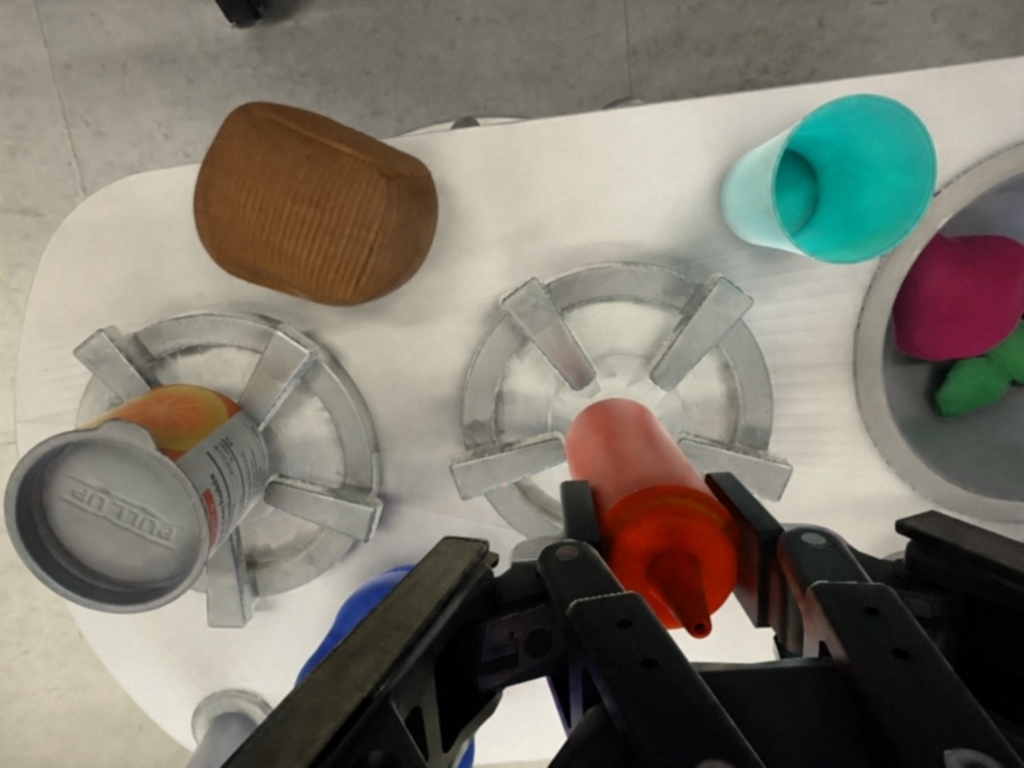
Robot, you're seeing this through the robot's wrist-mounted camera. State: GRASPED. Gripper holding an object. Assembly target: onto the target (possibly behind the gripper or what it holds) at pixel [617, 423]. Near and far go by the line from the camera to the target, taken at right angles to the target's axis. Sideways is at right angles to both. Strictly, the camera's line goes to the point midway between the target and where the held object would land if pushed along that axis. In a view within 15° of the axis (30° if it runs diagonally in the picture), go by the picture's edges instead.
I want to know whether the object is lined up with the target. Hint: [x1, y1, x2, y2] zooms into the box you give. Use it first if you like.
[400, 290, 800, 690]
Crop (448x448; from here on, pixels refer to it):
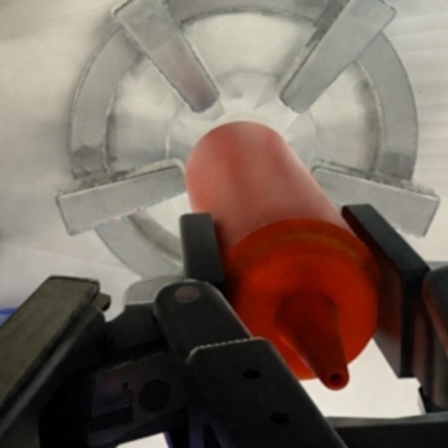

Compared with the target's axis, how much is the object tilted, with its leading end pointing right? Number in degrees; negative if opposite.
0

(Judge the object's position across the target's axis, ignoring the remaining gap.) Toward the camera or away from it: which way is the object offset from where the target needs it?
Toward

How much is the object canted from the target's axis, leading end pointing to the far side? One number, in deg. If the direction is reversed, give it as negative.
1
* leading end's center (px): (240, 173)
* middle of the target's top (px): (243, 149)
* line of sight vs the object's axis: 19°
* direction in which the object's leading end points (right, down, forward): [0.02, -0.21, 0.98]
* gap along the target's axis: 35.8 mm
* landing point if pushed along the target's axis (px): (226, 142)
